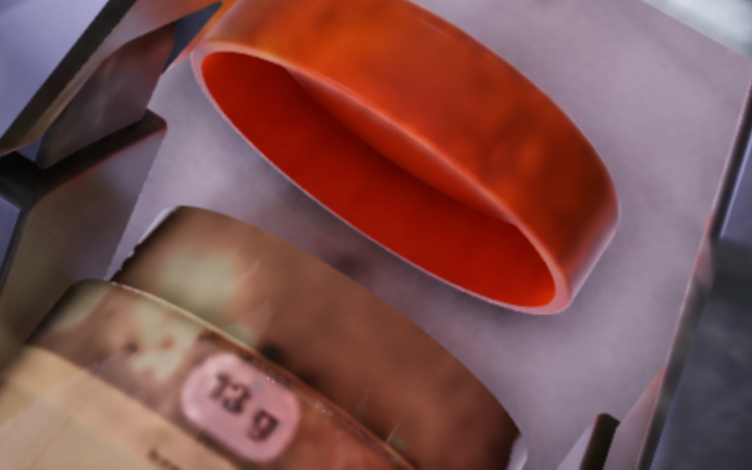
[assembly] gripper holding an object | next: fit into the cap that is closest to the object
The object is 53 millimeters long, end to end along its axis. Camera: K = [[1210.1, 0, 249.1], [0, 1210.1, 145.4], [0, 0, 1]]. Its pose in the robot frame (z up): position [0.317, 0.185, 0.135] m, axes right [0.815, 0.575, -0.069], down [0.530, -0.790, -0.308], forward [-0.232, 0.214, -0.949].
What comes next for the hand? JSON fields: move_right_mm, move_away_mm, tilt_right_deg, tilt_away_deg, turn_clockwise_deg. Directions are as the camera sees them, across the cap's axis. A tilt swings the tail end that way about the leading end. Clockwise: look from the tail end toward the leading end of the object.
{"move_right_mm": -5.5, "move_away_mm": 1.8, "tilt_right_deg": 0, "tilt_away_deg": 7, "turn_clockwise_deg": 0}
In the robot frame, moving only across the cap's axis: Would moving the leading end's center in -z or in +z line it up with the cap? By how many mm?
1 mm -z
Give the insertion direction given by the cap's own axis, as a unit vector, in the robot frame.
[0.00, 1.00, -0.01]
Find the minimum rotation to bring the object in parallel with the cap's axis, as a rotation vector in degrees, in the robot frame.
[7, 0, -1]
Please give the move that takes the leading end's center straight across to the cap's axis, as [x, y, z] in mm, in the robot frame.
[-5.6, 0.0, -1.1]
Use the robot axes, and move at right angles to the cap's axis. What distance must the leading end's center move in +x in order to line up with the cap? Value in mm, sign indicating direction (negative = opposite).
-6
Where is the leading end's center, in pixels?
[332, 342]
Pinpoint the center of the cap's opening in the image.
[370, 183]
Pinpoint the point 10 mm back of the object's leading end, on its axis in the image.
[272, 433]
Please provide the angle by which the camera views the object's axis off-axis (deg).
76
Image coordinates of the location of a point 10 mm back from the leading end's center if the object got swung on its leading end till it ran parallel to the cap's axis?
[270, 433]
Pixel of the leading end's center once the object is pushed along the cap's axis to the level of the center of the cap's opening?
[420, 212]
